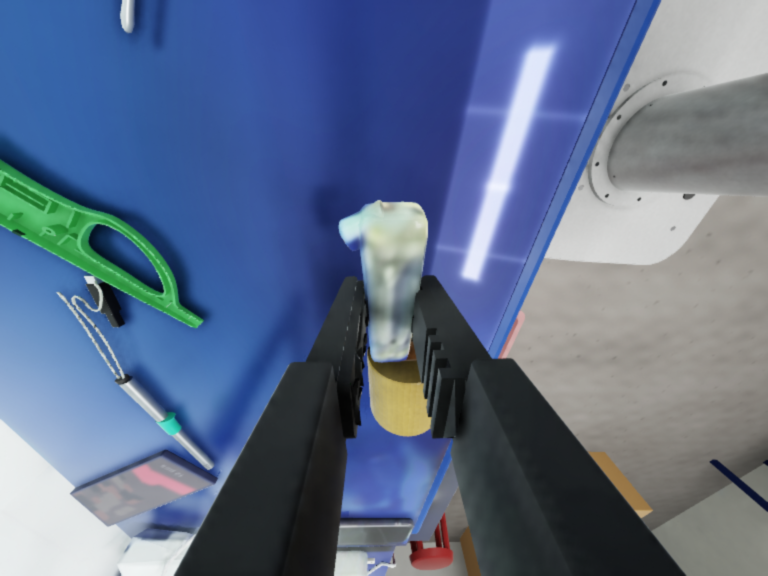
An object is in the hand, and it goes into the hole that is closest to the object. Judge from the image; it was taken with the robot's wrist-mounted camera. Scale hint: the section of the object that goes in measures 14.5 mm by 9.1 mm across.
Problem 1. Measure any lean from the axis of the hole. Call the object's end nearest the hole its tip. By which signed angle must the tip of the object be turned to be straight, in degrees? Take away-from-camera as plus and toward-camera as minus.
-18.9°
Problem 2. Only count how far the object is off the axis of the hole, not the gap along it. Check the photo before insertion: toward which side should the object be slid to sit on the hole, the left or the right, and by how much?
The right, 7.2 mm
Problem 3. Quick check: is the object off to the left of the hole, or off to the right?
It's off to the left.
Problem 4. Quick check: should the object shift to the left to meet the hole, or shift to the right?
It should shift to the right.
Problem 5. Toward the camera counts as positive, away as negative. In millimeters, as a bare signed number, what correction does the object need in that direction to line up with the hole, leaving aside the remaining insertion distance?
-3.6
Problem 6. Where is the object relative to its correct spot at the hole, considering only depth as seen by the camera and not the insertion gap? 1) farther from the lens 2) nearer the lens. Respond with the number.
2
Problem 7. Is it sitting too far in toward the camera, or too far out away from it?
Too far in toward the camera
